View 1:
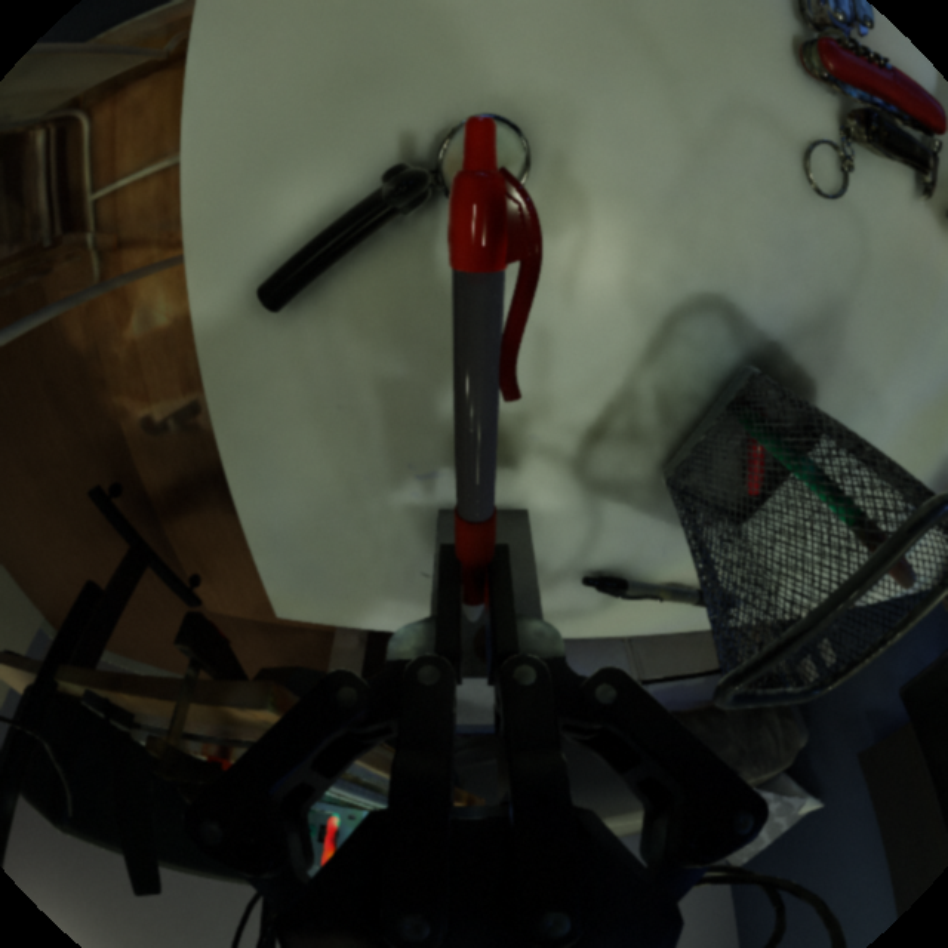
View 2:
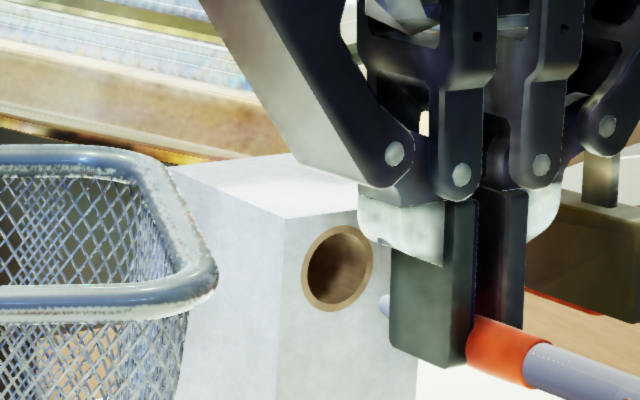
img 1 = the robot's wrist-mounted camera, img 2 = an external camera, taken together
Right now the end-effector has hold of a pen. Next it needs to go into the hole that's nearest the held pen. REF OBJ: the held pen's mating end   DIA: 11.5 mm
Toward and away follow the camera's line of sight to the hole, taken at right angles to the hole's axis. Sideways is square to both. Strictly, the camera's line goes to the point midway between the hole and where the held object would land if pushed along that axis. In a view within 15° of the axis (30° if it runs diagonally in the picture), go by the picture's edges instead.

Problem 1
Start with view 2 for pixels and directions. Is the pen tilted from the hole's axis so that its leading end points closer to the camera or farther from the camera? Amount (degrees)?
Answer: farther, 1 deg

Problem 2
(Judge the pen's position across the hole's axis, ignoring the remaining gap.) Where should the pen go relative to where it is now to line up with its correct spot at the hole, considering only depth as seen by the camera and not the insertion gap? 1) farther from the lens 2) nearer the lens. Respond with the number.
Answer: 2

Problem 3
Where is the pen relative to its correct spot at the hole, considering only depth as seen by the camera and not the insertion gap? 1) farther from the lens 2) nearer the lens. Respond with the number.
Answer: 1

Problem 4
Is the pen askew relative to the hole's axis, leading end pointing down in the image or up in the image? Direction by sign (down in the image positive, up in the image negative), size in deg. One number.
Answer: 2
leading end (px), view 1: [472, 617]
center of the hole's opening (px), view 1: [502, 643]
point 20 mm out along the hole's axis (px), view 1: [506, 613]
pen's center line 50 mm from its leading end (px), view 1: [474, 520]
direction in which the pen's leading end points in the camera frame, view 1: [-0.01, 0.76, 0.64]
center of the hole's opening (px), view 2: [337, 268]
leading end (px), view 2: [384, 303]
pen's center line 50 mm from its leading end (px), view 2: [526, 358]
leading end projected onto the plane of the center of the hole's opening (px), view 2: [371, 297]
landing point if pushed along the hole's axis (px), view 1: [472, 624]

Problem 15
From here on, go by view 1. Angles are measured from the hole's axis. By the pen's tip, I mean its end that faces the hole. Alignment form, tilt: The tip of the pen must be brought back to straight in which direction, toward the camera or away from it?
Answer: The tip must be brought back 2° toward the camera.

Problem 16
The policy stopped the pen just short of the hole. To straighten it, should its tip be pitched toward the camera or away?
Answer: Its tip should be pitched toward the camera.

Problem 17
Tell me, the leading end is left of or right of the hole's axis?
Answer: left

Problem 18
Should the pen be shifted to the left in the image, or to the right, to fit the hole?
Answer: It should be shifted to the right.
